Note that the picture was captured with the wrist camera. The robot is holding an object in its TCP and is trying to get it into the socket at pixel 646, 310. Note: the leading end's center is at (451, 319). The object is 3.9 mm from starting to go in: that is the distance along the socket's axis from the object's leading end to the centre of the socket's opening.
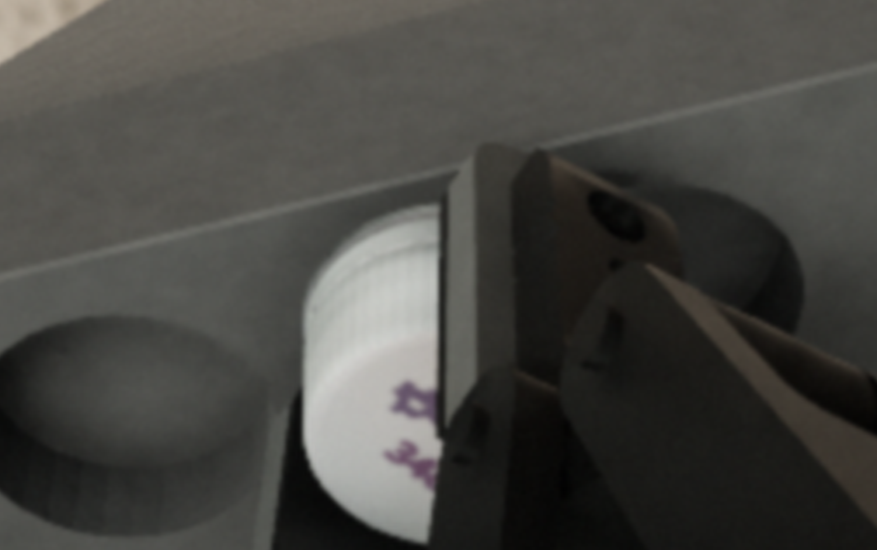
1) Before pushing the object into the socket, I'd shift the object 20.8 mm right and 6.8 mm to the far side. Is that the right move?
No. Tilt the object's tail end 4 degrees right, pivoting on its leading end. Then make that move, and slide it straight in.
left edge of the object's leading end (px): (306, 336)
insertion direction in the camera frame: [-0.06, -0.55, 0.83]
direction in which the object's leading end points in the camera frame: [0.01, -0.55, 0.84]
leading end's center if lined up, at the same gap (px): (652, 334)
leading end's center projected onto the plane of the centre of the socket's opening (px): (449, 295)
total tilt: 4 degrees
